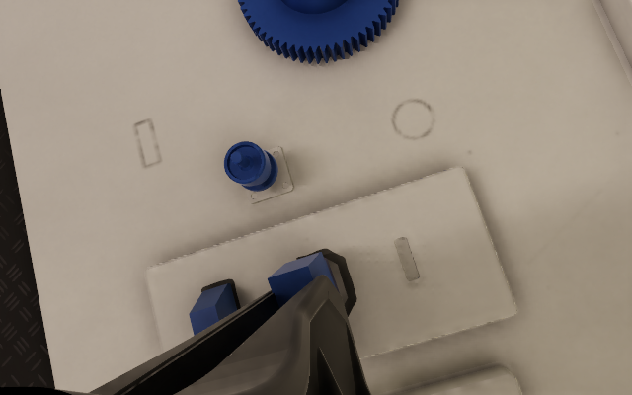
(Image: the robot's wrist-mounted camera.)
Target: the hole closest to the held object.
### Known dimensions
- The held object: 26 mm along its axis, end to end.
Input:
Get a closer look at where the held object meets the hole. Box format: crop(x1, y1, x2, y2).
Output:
crop(260, 230, 380, 350)
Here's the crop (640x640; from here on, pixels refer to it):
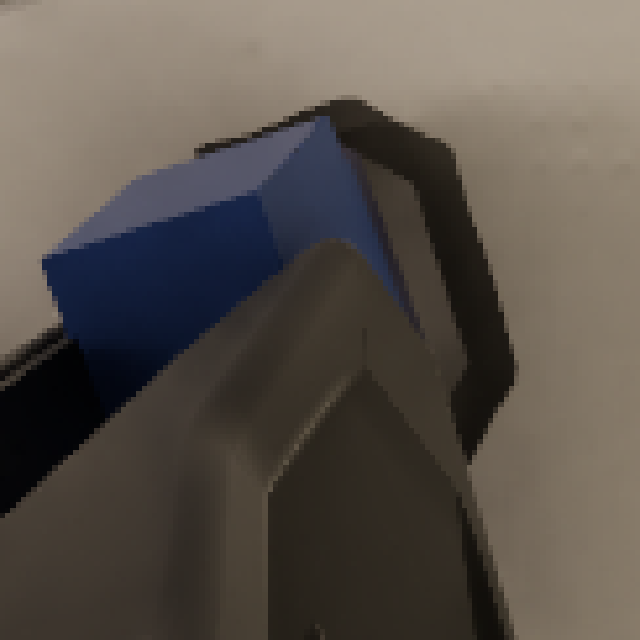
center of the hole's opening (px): [364, 295]
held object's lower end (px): [333, 269]
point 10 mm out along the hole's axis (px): [342, 308]
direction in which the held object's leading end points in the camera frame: [0.24, -0.11, 0.97]
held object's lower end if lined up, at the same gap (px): [355, 300]
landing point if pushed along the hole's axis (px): [343, 265]

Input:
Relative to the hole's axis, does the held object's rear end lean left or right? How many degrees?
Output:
Unclear from this view: somewhere between 32 degrees left and 1 degree left. A closer look or another angle would help.

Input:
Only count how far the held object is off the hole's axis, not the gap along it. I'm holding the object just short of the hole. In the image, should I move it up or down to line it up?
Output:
down

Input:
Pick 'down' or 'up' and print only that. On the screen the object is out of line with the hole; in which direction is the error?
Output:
up

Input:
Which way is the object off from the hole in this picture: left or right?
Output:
left

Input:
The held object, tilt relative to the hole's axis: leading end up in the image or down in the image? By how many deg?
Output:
Hard to tell from this view: probably between 26 degrees up and 6 degrees down. A closer look or another angle would help.
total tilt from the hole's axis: 14 degrees
